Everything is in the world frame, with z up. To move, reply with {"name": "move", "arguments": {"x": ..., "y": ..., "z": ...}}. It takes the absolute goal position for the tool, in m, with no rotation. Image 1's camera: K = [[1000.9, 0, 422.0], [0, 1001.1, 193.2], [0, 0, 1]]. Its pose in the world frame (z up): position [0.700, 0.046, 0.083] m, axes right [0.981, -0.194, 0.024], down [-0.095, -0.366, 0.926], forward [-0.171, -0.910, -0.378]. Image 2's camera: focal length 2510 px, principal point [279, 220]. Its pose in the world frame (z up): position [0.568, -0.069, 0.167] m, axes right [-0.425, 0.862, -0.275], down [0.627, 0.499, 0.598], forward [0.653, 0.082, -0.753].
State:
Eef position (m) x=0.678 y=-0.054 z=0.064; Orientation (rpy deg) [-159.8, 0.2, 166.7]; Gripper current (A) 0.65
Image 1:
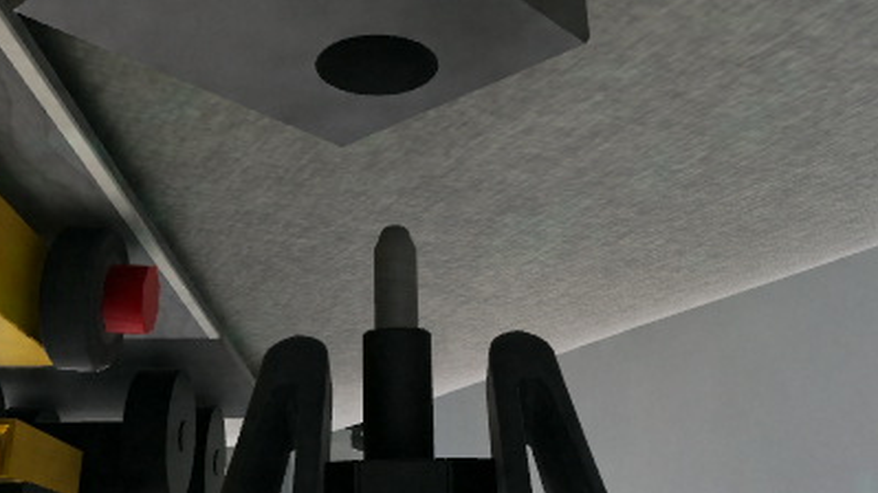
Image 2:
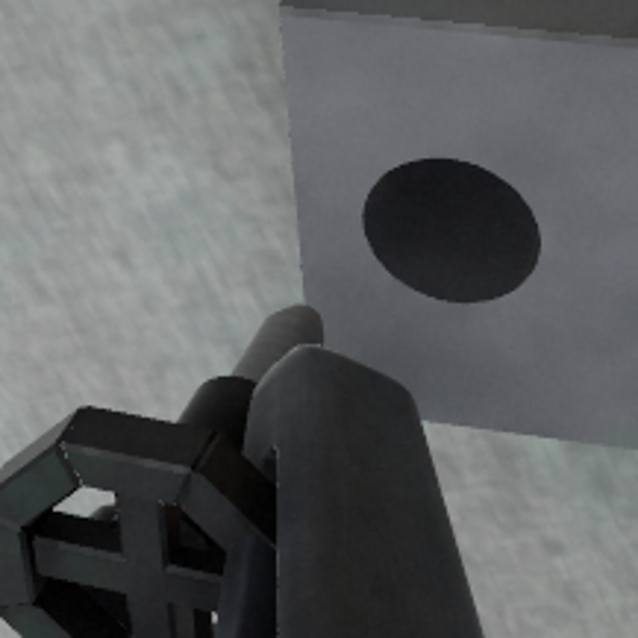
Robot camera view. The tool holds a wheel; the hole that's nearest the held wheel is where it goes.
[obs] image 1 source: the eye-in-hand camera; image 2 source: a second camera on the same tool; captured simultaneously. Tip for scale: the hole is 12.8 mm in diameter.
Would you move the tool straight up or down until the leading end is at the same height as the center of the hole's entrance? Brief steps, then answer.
Now at x=0.678 y=-0.054 z=0.064
Move by x=0.000 y=0.000 z=-0.015
x: 0.678 + 0.000 = 0.678
y: -0.054 + 0.000 = -0.054
z: 0.064 - 0.015 = 0.049
So: {"name": "move", "arguments": {"x": 0.678, "y": -0.054, "z": 0.049}}

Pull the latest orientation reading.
[-159.8, 0.2, 166.7]
